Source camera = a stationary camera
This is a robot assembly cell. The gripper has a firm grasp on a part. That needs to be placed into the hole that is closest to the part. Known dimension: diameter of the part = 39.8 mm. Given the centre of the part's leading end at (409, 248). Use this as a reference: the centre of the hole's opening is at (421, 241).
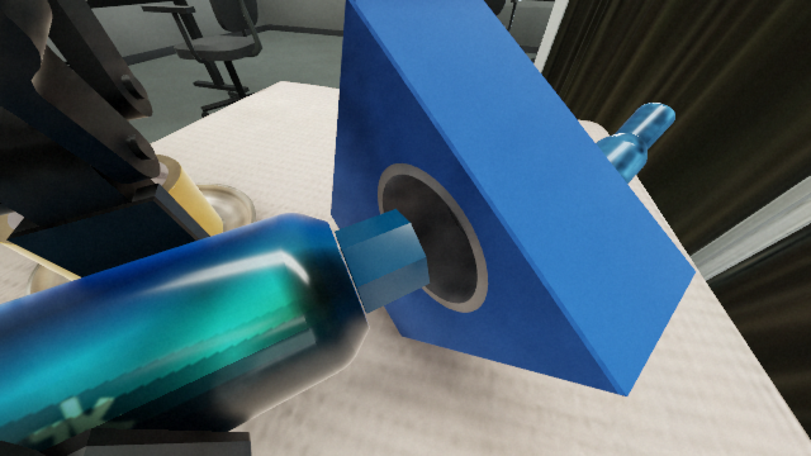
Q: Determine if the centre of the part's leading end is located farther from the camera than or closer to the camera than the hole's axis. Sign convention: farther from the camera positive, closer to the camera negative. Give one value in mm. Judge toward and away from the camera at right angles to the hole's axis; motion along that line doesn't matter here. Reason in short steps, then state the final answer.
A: Leading end at (409, 248), hole at (421, 241)
Gap along the axis ≈ 6.8 mm
Pushed straight in, it lands at (427, 237)
Its miss has a component of 7.2 px closer to the camera
Scale that way ≈ 1.54 px/mm
Offset = 7.2 / 1.54 = 4.7 mm
Final answer: -4.7
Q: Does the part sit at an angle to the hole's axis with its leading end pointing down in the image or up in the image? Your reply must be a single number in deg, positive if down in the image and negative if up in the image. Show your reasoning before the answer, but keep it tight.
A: Leading end at (409, 248)
50 mm back along its center line: (209, 332)
If it were straight, that would be at (204, 369)
The difference has a component of 31.3 px up in the image
At about 4.82 px/mm, that's 31.3 / 4.82 = 6.5 mm
Its back end leans asin(6.5 / 50) = 7° that way, so its leading end points down in the image
Final answer: 7
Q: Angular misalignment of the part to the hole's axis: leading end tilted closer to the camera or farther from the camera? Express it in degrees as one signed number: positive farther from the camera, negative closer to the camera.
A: -8
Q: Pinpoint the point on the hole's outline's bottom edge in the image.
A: (458, 303)
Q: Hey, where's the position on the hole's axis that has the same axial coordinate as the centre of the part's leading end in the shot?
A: (404, 252)
